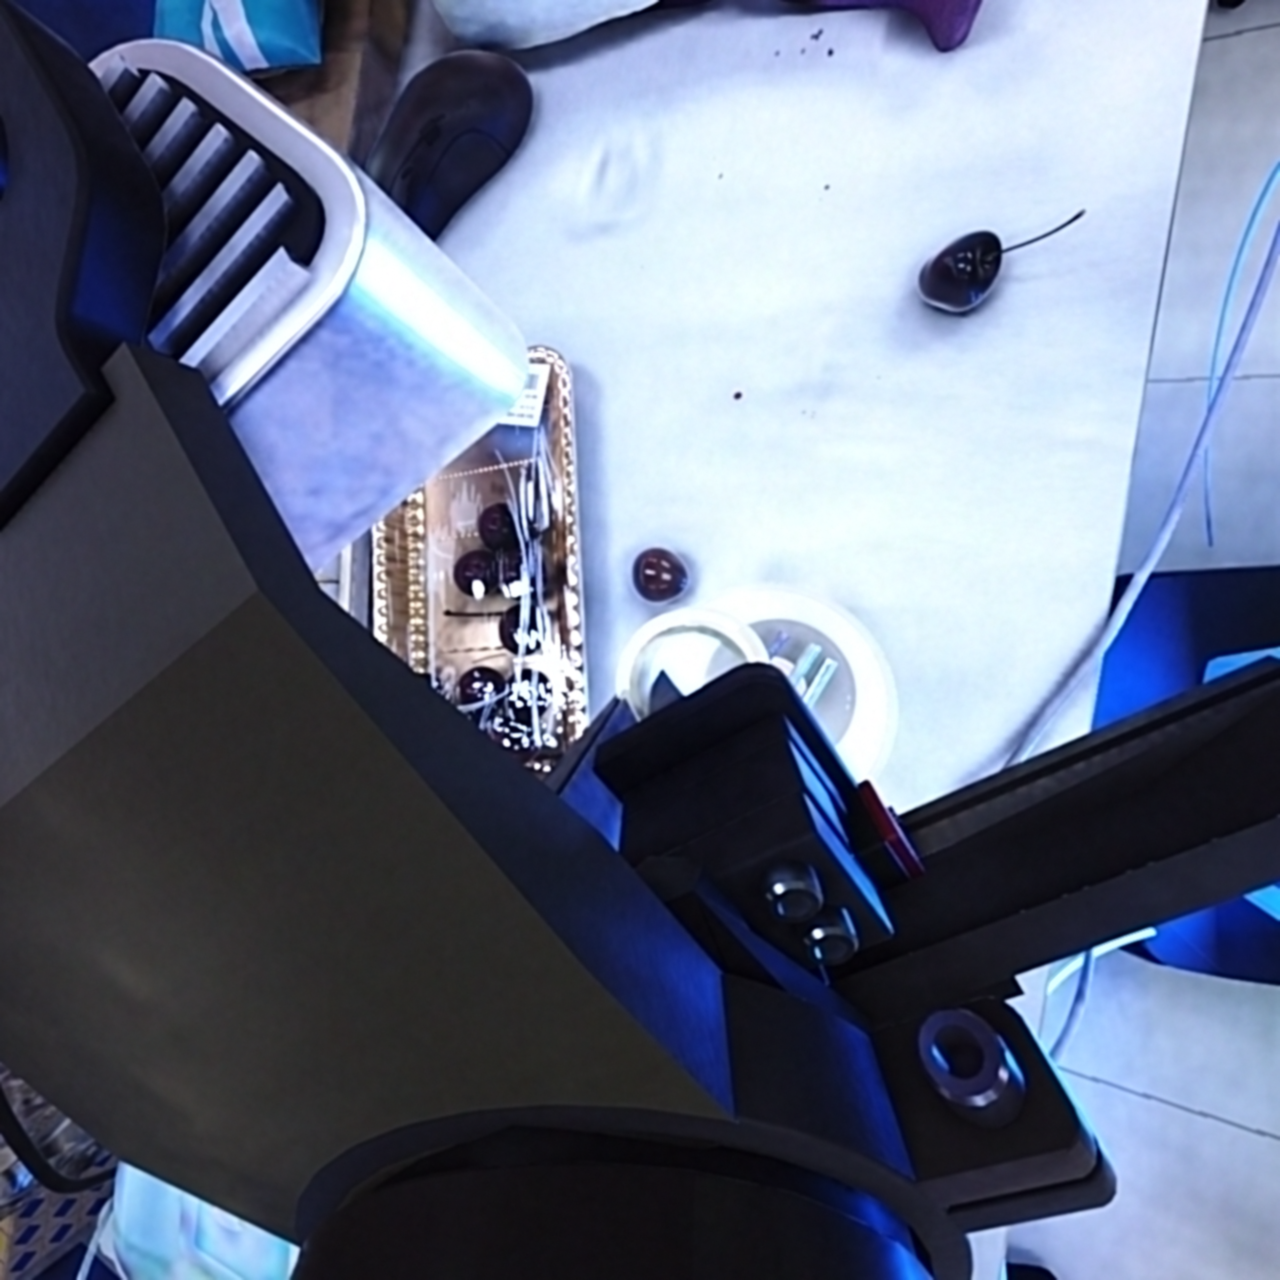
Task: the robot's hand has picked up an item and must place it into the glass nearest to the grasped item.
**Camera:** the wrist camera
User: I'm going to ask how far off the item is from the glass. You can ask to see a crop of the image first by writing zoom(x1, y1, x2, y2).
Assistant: zoom(490, 490, 990, 990)
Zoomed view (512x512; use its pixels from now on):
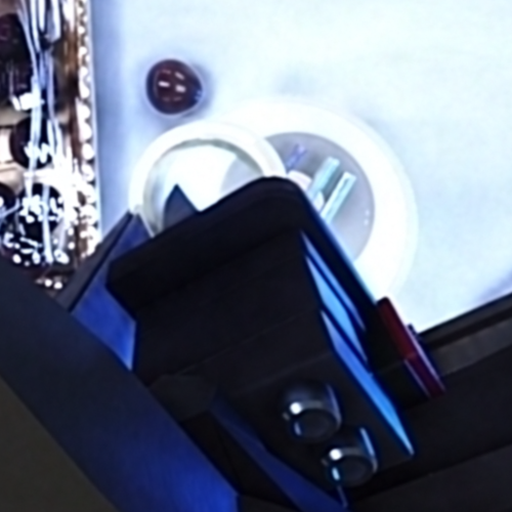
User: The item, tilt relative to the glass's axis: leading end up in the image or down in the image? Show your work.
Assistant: Leading end at (214, 190)
10 mm back along its center line: (209, 197)
If it were straight, that would be at (206, 191)
The difference has a component of 6.2 px down in the image
At about 3.7 px/mm, that's 6.2 / 3.7 = 1.7 mm
Its rear end leans asin(1.7 / 10) = 10° that way, so its leading end points up in the image
=> Up
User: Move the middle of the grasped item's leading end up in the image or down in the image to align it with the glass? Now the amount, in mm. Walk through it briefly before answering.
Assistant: Leading end at (214, 190), glass at (273, 220)
Gap along the axis ≈ 16.3 mm
Pushed straight in, it lands at (225, 189)
Its miss has a component of 29.4 px up in the image
Scale that way ≈ 3.2 px/mm
Offset = 29.4 / 3.2 = 9.2 mm
=> Down, 9.2 mm
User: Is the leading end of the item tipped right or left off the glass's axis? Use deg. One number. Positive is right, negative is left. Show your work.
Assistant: Leading end at (214, 190)
10 mm back along its center line: (209, 197)
If it were straight, that would be at (206, 191)
The difference has a component of 3.1 px right
At about 3.61 px/mm, that's 3.1 / 3.61 = 0.9 mm
Its rear end leans asin(0.9 / 10) = 5° that way, so its leading end points left
=> -5
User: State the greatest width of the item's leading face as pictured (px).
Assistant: 144 px
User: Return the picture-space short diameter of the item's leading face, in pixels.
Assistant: 138 px
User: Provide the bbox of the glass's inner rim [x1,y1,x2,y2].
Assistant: [159, 101, 405, 341]
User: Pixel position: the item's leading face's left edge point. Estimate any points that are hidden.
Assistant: (145, 191)
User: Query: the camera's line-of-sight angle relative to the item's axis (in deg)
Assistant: 13 degrees
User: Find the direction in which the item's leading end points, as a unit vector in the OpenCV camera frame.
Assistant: [0.24, -0.12, 0.96]
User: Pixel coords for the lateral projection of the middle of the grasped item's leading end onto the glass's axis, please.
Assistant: (266, 224)
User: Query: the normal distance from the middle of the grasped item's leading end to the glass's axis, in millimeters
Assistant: 17.5 mm
